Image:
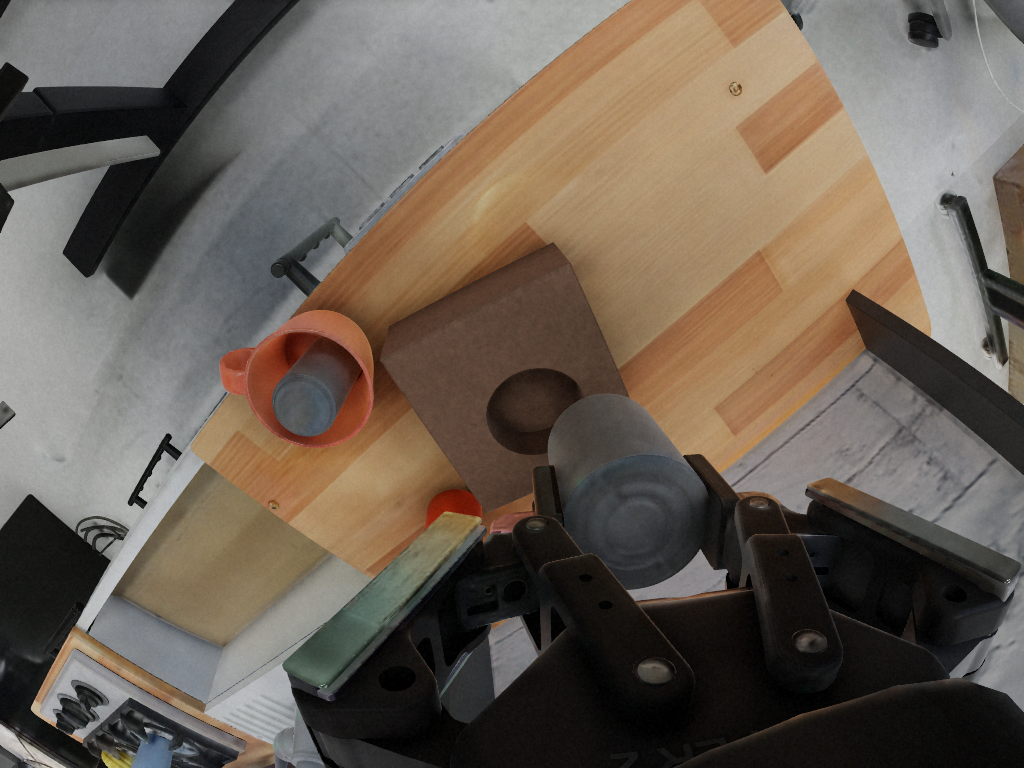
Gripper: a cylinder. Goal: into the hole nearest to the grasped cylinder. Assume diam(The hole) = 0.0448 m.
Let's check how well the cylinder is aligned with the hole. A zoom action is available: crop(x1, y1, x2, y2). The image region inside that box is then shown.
crop(360, 300, 770, 710)
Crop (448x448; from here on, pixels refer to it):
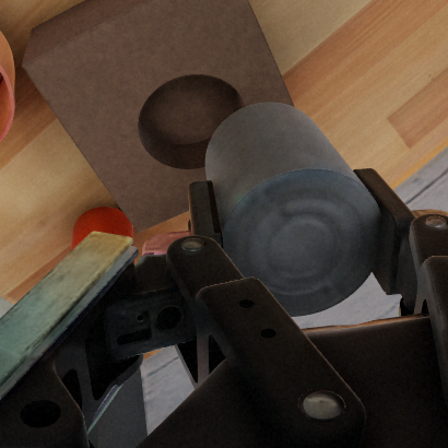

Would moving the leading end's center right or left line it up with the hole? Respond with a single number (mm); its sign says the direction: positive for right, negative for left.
-21.1

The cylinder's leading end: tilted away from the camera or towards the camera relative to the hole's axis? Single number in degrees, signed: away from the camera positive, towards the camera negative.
15

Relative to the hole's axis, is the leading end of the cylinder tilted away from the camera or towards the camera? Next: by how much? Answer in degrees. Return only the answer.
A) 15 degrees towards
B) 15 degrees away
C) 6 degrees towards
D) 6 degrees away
B

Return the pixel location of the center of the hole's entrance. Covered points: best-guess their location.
x=193, y=124

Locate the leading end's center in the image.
x=266, y=161

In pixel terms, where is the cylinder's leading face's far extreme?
x=283, y=212

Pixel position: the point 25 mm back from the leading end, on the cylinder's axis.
x=278, y=190

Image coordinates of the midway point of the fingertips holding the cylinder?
x=282, y=202

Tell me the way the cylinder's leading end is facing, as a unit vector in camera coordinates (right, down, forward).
[0.01, -0.25, 0.97]

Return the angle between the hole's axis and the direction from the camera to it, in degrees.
32

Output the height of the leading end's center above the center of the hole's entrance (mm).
38.4

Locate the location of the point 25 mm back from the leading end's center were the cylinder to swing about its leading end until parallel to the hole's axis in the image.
x=285, y=205

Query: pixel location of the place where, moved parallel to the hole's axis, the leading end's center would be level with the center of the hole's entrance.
x=242, y=107
